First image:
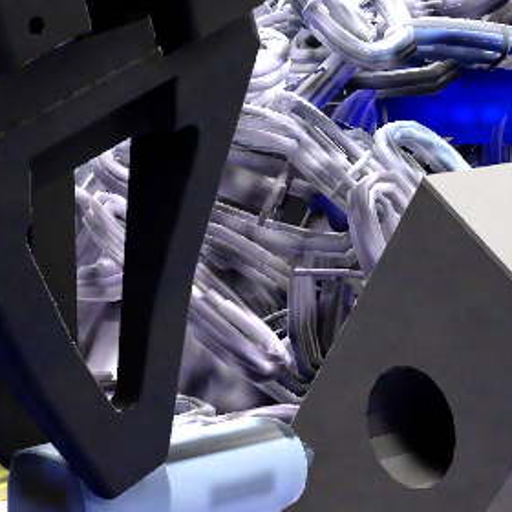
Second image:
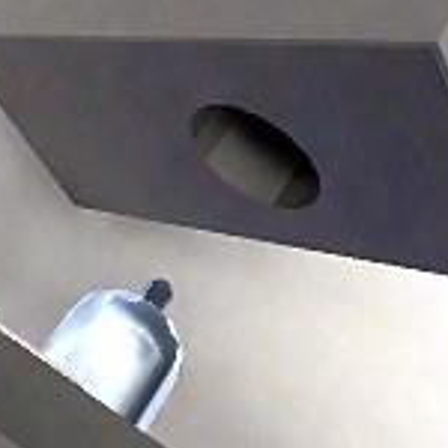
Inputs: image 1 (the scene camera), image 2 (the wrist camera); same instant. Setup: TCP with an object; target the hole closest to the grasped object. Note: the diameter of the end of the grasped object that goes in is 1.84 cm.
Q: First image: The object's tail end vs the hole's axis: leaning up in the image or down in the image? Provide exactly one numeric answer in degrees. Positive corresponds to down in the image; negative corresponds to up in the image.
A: -0.5

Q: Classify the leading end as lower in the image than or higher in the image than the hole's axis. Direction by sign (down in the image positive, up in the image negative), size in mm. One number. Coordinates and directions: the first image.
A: 0

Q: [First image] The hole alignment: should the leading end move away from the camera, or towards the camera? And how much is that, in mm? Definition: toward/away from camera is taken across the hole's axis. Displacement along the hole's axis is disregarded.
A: 1 mm towards

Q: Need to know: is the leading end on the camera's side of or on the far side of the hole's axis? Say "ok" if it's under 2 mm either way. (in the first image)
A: ok

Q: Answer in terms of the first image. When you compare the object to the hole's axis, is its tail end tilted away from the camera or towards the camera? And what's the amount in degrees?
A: 0.8° towards
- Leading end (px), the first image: (310, 453)
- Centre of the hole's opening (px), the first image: (410, 427)
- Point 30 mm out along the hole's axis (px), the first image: (296, 457)
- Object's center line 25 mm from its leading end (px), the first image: (208, 479)
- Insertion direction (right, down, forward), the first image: [0.72, -0.13, 0.69]
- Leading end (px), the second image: (165, 282)
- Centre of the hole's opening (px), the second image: (253, 158)
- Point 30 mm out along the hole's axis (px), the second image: (153, 304)
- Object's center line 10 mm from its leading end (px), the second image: (129, 335)
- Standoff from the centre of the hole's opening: 26 mm
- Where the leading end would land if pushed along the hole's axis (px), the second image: (250, 156)
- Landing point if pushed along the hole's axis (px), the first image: (408, 427)

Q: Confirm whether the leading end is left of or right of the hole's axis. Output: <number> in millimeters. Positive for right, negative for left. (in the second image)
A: 0
